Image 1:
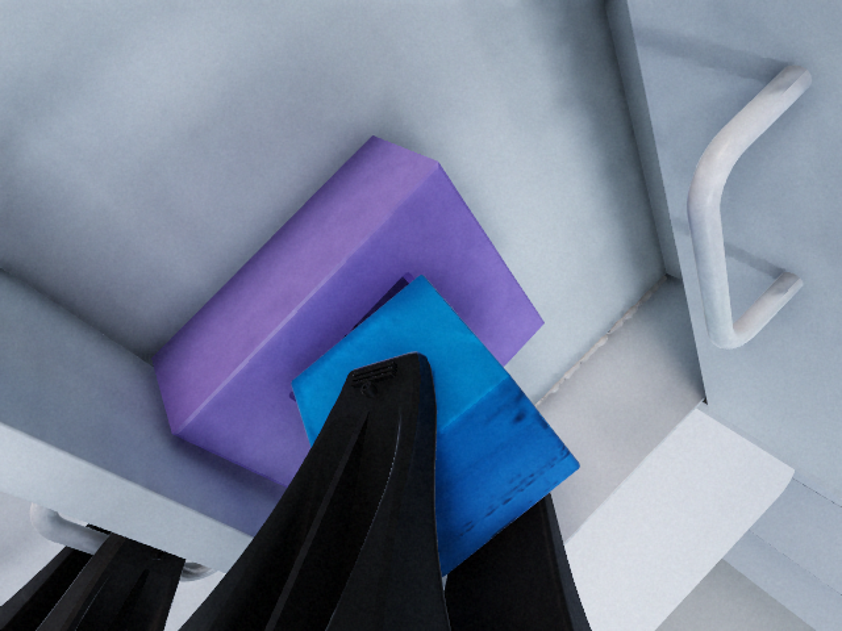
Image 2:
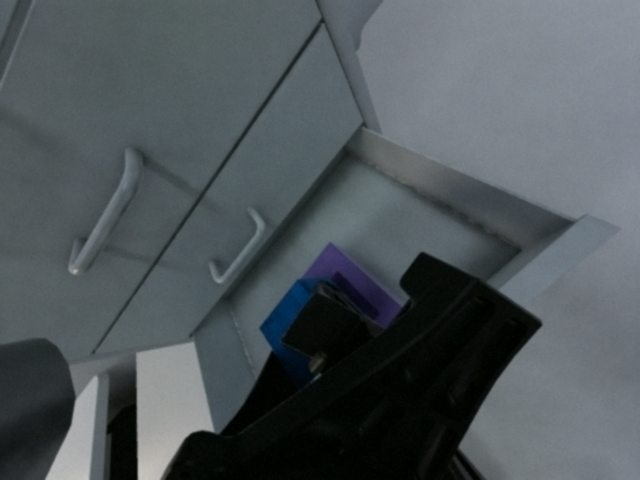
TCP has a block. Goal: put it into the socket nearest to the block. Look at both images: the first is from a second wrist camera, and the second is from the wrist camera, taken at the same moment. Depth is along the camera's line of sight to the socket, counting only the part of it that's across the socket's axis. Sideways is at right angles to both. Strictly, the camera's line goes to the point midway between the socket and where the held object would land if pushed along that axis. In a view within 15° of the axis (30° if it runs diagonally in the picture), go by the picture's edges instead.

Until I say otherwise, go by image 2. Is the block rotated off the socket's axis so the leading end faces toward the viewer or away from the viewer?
away
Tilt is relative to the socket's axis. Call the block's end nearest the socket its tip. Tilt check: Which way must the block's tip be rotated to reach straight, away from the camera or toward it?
The tip must be rotated 3° toward the camera.
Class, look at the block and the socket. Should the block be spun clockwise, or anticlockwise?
anticlockwise
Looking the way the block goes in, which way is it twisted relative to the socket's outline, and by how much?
Clockwise, 2°
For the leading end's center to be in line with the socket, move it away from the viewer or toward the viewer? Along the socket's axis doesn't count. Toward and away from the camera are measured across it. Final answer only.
toward
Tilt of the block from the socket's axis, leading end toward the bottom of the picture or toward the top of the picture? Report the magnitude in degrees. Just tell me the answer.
up, 9 degrees
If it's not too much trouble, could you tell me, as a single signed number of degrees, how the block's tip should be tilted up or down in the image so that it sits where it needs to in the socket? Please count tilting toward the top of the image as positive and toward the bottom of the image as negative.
-9°
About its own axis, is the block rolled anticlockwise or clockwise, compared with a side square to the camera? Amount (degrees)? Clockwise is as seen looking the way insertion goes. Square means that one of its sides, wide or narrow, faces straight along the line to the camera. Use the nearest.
anticlockwise, 15 degrees
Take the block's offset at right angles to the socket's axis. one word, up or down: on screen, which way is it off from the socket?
down
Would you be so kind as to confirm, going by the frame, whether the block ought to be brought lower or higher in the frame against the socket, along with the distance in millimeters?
Higher, 1.8 mm
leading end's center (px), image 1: (400, 371)
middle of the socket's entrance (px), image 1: (395, 373)
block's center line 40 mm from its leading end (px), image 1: (457, 466)
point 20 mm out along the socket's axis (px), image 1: (427, 407)
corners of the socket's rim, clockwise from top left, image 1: (407, 270), (481, 354), (384, 458), (286, 396)
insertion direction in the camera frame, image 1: [-0.52, -0.43, 0.74]
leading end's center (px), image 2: (328, 315)
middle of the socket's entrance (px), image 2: (338, 311)
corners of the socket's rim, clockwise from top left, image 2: (337, 270), (380, 313), (340, 358), (305, 310)
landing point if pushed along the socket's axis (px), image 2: (332, 314)
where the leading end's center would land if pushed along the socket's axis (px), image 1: (388, 359)
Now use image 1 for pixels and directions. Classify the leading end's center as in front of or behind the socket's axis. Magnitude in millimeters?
in front, 6.4 mm
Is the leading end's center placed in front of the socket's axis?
yes
